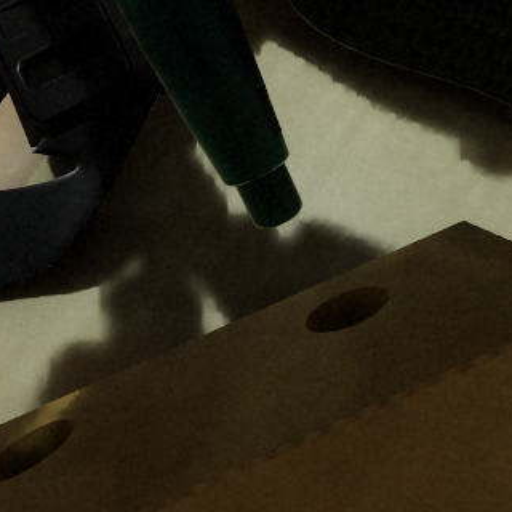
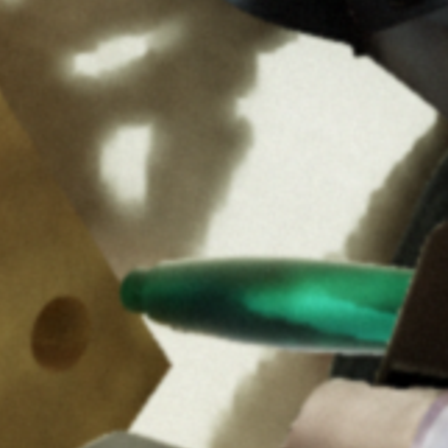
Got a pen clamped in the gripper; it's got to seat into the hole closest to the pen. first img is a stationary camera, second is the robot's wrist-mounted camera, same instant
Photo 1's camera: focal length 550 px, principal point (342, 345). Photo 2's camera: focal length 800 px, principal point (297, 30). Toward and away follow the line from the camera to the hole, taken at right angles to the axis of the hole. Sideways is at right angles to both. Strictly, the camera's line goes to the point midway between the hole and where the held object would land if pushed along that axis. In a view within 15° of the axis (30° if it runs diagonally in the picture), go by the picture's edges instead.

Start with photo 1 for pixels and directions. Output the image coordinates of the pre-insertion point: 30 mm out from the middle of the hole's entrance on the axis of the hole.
(263, 103)
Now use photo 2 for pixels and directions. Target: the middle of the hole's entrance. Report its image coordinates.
(62, 333)
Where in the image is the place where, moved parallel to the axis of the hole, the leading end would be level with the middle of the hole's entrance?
(82, 285)
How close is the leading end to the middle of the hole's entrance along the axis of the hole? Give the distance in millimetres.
14.2 mm
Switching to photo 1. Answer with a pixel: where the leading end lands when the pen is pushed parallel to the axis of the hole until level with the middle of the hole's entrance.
(316, 300)
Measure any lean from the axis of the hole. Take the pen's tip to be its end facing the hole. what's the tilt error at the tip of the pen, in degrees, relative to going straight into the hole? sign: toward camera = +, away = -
-2°
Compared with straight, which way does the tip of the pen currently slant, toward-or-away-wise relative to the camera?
Away from the camera
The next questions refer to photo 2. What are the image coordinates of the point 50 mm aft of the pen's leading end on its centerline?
(363, 307)
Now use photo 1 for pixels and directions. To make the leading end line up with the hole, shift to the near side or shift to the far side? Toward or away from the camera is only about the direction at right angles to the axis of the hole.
near side
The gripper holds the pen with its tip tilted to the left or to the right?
The tip is tilted to the right.
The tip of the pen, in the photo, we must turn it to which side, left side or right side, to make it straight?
left
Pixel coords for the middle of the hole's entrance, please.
(346, 308)
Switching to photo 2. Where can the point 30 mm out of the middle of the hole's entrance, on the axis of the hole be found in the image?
(180, 350)
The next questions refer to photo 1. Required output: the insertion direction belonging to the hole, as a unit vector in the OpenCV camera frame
[0.35, 0.83, 0.43]
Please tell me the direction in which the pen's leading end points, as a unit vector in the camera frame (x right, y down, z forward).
[0.39, 0.80, 0.46]
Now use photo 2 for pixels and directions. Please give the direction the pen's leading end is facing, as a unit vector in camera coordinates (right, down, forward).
[-0.77, 0.15, 0.62]
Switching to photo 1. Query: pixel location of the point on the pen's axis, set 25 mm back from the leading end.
(197, 46)
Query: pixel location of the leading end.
(281, 219)
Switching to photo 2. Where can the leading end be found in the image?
(133, 290)
